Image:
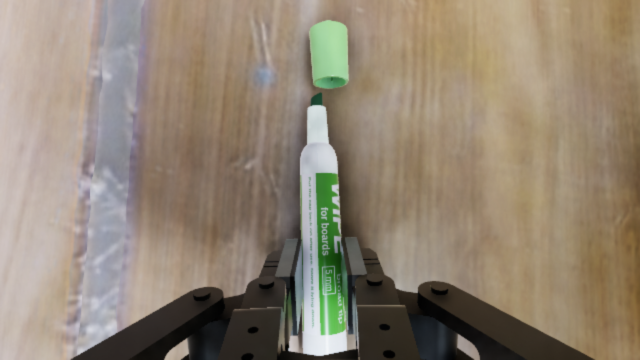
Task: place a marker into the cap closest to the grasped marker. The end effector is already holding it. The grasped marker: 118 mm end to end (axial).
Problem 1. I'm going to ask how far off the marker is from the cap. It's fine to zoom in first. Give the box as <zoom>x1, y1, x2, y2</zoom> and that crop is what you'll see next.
<zoom>290, 50, 400, 160</zoom>
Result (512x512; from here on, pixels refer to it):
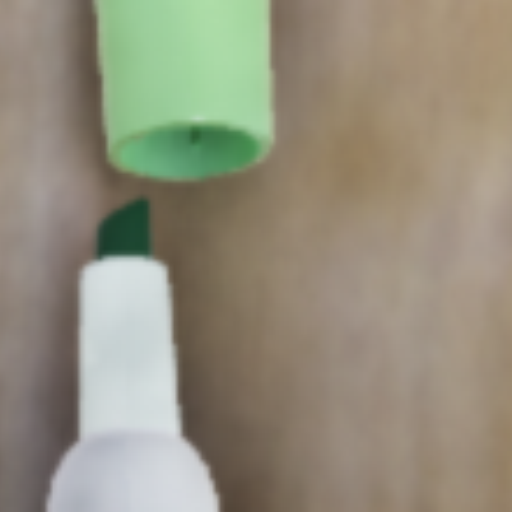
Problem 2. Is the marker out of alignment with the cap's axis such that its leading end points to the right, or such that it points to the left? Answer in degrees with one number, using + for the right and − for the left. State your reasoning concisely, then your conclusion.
Leading end at (131, 198)
20 mm back along its center line: (138, 407)
If it were straight, that would be at (141, 407)
The difference has a component of 3.1 px to the left
At about 10.75 px/mm, that's 3.1 / 10.75 = 0.3 mm
Its tail end leans asin(0.3 / 20) = 1° that way, so its leading end points to the right
Final answer: 1
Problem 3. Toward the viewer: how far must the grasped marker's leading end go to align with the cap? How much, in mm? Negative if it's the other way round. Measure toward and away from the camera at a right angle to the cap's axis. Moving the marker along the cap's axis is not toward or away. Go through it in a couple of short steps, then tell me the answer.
Leading end at (131, 198), cap at (190, 152)
Gap along the axis ≈ 4.4 mm
Pushed straight in, it lands at (129, 153)
Its miss has a component of 2.8 px toward the viewer
Scale that way ≈ 3.79 px/mm
Offset = 2.8 / 3.79 = 0.7 mm
Final answer: -0.7
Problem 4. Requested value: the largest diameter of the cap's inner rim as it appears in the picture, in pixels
142 px
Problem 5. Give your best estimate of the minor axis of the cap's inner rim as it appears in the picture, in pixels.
50 px
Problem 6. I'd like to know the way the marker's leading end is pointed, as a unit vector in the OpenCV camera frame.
[-0.03, -0.99, 0.10]
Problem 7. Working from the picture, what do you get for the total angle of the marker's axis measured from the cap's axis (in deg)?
1 deg
